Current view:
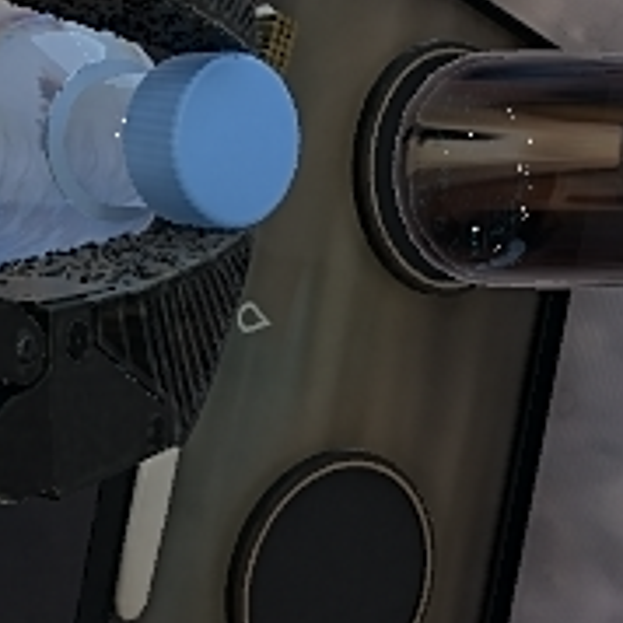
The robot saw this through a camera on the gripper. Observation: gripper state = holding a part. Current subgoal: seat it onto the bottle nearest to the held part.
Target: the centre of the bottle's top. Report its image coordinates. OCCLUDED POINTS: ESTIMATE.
[145, 140]
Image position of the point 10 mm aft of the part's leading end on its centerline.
[226, 140]
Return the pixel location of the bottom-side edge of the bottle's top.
[147, 207]
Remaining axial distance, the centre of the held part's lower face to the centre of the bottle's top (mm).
15 mm
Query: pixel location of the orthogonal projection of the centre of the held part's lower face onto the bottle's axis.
[190, 139]
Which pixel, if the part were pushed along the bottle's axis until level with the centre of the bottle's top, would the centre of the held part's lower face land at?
[144, 140]
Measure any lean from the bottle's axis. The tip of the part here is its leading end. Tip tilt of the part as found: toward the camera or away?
As found, the tip is tilted 6° toward the camera.
